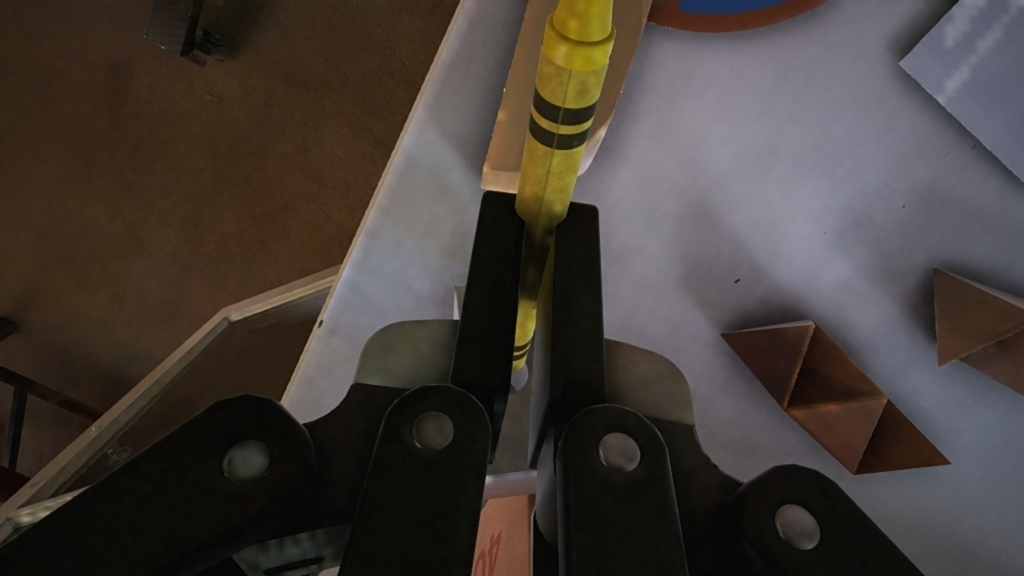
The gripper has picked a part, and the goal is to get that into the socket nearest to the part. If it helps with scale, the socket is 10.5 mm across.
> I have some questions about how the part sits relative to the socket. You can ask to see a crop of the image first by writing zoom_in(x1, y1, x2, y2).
zoom_in(410, 250, 570, 410)
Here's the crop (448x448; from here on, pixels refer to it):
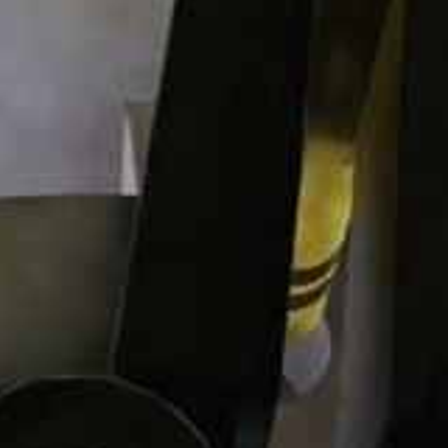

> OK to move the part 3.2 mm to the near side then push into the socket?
No. Tilt the part's tail end 4° to the near side, pivoting on its leading end. Then make that move, and push it straight in.
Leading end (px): (274, 300)
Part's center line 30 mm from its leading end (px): (320, 90)
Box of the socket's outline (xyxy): [201, 282, 330, 403]
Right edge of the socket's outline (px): (329, 357)
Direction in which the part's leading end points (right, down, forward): [-0.11, 0.56, 0.82]
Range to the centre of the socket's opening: 13.3 cm
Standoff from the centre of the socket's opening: 1.1 mm
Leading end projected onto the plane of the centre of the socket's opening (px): (272, 306)
